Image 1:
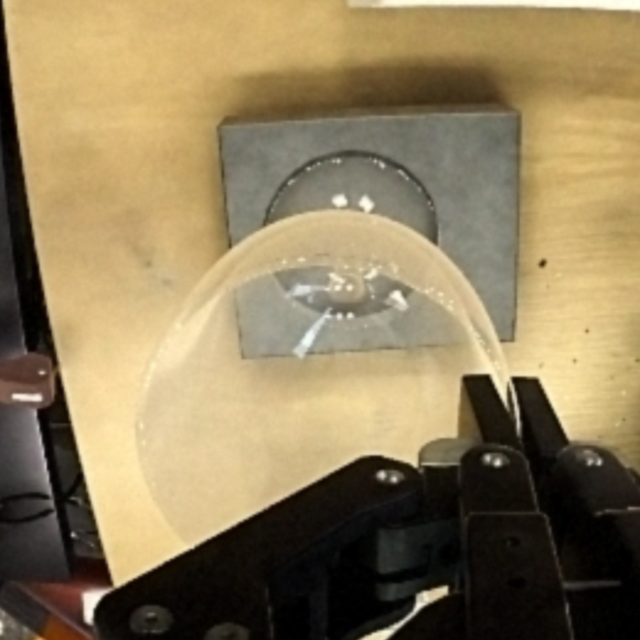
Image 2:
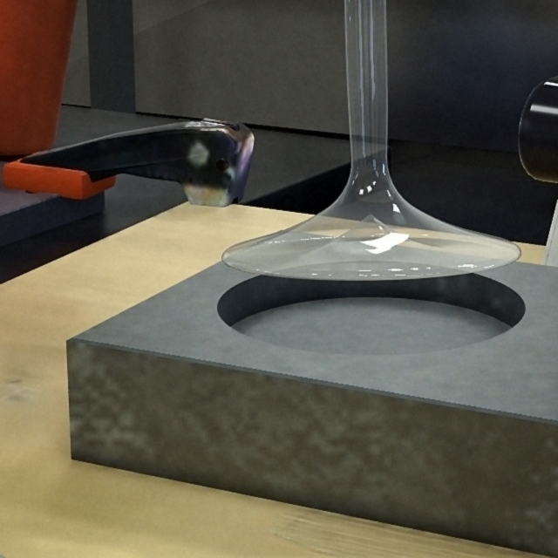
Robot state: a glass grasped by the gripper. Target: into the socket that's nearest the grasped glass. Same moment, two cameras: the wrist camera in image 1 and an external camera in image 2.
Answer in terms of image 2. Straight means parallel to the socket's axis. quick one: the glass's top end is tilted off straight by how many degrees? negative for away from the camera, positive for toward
-8°
